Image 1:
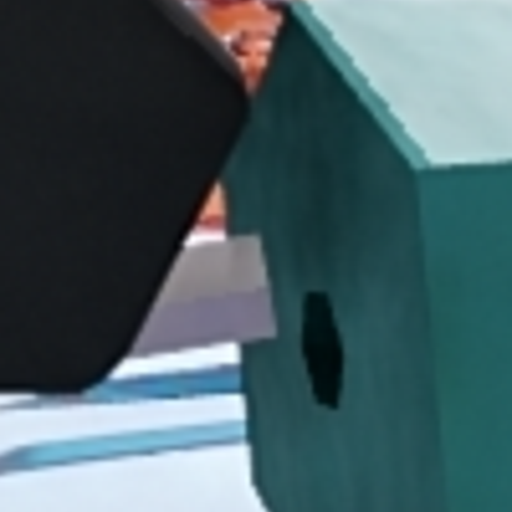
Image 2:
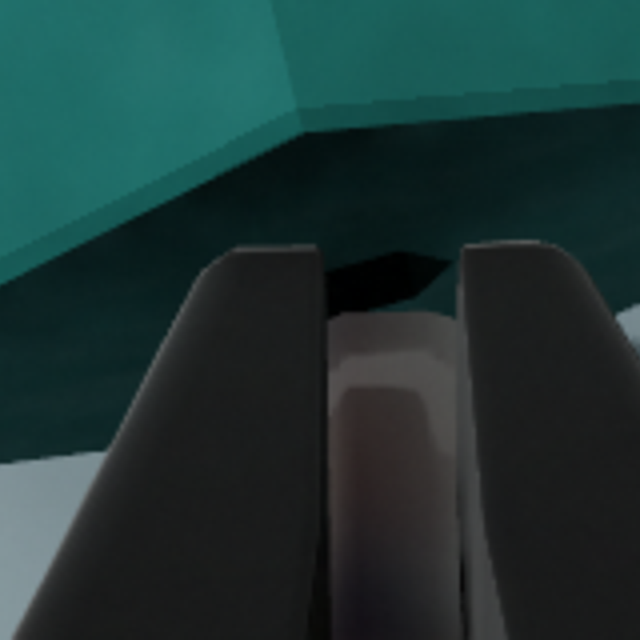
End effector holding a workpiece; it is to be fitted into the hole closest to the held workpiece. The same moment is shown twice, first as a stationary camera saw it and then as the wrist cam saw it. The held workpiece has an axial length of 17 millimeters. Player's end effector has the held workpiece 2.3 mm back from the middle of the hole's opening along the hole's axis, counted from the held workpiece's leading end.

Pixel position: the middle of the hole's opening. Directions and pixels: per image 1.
[321, 349]
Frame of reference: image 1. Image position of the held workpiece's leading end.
[266, 284]
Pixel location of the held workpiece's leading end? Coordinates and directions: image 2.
[392, 326]
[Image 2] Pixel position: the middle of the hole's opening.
[360, 287]
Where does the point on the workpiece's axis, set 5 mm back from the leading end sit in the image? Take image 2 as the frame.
[393, 502]
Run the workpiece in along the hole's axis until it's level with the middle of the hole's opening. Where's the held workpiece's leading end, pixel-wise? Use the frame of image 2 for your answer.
[373, 251]
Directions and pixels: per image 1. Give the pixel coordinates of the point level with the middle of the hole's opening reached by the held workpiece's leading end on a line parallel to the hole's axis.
[320, 278]
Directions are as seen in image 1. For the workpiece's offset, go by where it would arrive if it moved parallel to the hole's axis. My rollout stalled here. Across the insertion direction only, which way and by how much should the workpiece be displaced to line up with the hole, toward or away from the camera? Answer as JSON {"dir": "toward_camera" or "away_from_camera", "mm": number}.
{"dir": "away_from_camera", "mm": 1}
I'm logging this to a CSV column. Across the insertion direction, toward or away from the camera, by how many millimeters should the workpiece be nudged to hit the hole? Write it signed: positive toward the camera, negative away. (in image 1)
-1
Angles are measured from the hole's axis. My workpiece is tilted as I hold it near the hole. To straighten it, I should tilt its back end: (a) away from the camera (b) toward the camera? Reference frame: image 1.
b
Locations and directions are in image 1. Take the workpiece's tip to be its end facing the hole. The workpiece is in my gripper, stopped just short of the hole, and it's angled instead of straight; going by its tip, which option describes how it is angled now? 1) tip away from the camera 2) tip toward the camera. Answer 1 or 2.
2
